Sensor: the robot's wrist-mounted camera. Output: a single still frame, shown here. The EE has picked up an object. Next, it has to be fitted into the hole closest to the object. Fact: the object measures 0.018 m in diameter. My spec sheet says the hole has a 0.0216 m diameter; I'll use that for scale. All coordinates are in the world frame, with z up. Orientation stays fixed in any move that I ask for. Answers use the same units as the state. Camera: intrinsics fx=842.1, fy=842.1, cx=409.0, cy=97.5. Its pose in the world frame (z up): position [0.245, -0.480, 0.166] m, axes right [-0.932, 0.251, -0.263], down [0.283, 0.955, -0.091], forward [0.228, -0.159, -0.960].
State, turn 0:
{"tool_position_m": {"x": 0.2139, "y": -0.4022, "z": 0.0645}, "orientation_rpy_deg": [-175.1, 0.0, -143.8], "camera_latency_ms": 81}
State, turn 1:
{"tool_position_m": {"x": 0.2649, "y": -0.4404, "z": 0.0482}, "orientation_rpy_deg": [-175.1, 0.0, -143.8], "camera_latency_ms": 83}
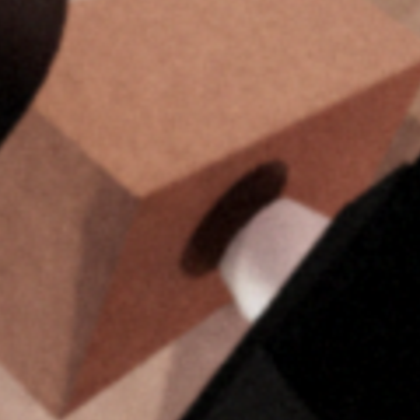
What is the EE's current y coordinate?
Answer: -0.4404 m
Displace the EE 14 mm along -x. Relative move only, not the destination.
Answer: {"x": -0.0140, "y": 0.0000, "z": 0.0000}
